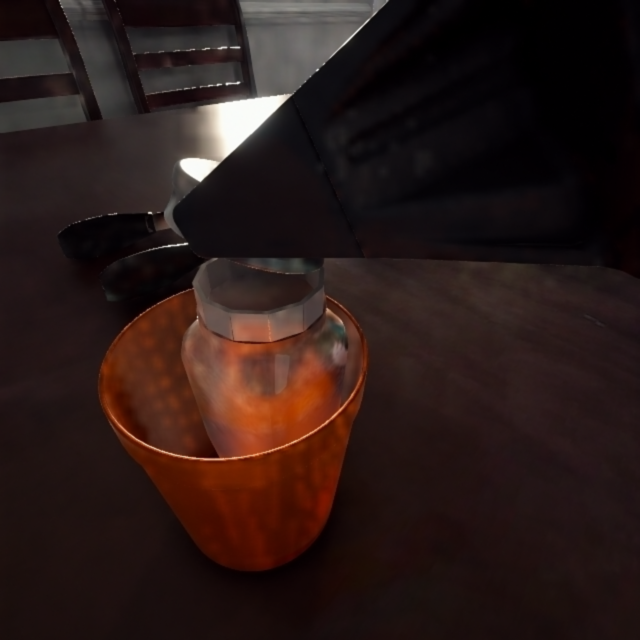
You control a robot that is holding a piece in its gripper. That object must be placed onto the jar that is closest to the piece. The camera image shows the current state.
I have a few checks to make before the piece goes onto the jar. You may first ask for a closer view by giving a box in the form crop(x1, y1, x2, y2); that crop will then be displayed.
crop(50, 140, 360, 450)
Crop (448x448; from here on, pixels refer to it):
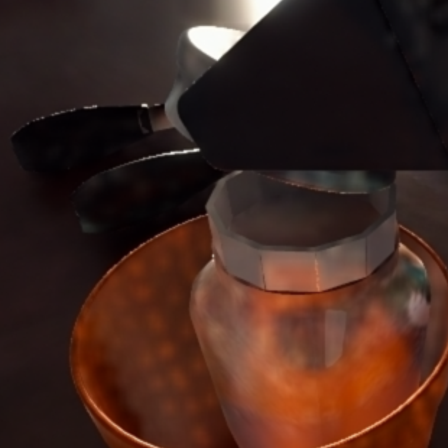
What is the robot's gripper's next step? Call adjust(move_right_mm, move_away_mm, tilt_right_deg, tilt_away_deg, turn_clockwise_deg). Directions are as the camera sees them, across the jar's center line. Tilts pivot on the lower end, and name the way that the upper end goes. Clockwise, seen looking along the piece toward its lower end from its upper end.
adjust(2.2, -2.9, -21, -8, 0)
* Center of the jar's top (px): (304, 195)
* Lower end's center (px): (286, 139)
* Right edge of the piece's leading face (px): (393, 170)
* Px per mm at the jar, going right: 5.3
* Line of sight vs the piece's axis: 72°
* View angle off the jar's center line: 58°
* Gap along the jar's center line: 10.4 mm
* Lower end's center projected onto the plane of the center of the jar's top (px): (291, 188)
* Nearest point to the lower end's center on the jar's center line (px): (299, 146)
